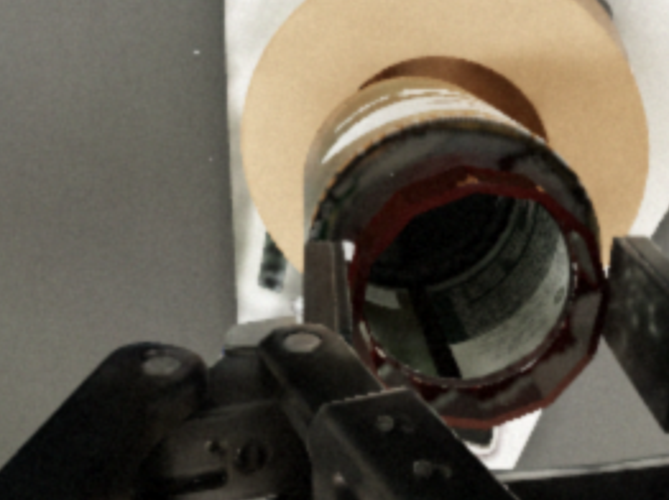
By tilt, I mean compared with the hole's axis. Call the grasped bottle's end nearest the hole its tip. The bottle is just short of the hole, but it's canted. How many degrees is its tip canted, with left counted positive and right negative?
+11°

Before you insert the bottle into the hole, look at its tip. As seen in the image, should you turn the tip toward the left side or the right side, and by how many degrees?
The right side, 11 degrees

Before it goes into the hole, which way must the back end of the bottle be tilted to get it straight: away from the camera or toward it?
The back end must be tilted 16° away from the camera.

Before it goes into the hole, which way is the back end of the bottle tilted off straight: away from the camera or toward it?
The back end is tilted 16° toward the camera.

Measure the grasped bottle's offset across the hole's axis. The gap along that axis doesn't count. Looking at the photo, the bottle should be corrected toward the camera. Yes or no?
Yes

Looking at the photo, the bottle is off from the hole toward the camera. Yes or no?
No

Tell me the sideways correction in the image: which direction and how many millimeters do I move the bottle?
Right, 7.6 mm

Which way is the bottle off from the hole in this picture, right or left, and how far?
Left, 7.6 mm

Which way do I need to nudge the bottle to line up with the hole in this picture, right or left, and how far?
Right, 7.6 mm
